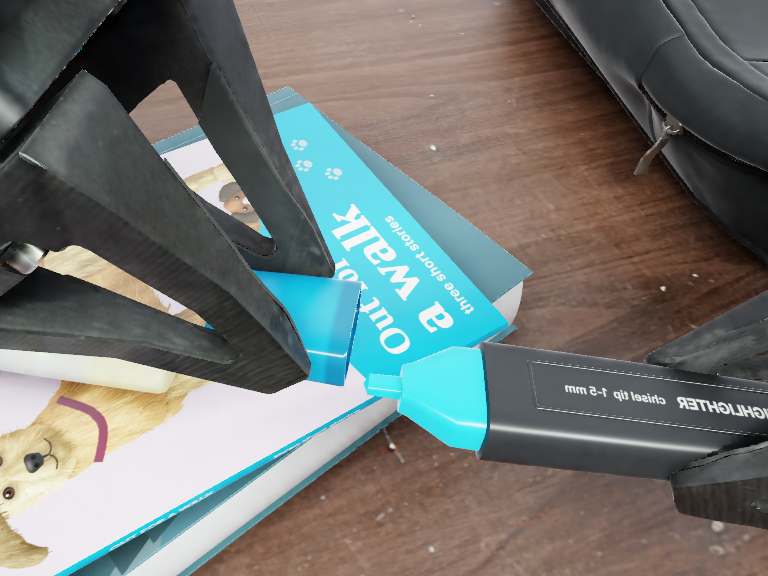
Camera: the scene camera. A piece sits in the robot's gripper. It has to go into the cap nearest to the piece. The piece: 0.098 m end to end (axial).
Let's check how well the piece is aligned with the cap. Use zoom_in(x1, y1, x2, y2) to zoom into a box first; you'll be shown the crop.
zoom_in(230, 220, 560, 550)
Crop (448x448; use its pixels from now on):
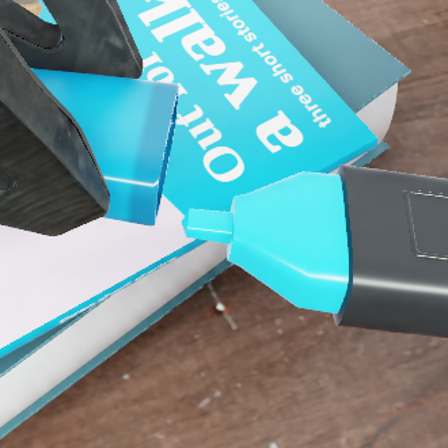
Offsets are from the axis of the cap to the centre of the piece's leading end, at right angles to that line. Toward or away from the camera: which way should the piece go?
Away from the camera
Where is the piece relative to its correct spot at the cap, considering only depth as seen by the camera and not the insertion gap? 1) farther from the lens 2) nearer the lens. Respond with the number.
2
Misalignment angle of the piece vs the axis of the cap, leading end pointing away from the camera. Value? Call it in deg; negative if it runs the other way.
-5
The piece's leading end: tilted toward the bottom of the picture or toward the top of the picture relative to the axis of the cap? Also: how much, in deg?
Down, 1°
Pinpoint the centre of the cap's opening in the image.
(167, 152)
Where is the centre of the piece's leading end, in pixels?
(181, 221)
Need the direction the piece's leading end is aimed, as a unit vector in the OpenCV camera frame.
[-0.99, -0.13, -0.07]
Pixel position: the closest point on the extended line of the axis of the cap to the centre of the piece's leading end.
(193, 156)
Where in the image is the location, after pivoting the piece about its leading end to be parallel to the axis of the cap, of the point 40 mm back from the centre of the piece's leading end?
(432, 259)
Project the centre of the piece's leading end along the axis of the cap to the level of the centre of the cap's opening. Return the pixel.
(152, 217)
